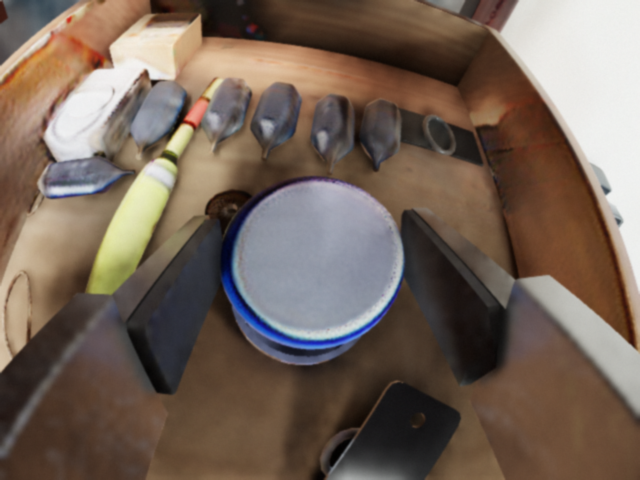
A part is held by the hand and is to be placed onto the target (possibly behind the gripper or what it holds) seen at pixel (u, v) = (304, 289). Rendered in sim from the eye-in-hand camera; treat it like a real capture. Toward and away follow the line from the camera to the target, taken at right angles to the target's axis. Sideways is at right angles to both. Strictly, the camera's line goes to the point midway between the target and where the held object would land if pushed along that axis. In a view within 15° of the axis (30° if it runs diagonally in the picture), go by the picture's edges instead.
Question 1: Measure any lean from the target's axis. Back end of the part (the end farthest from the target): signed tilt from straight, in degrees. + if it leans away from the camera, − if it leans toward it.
-4°
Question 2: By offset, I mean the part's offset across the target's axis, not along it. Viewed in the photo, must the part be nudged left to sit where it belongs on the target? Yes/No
No
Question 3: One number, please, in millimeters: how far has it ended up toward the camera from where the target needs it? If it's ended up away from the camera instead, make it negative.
-2.4 mm
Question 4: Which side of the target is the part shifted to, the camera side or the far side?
The far side, 2.4 mm.
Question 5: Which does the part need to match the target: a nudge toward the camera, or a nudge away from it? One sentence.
It needs a nudge toward the camera.
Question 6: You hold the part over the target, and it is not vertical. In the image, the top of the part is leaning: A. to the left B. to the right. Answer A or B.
A
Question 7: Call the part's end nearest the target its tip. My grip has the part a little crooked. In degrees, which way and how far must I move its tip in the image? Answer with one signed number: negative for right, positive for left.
10°
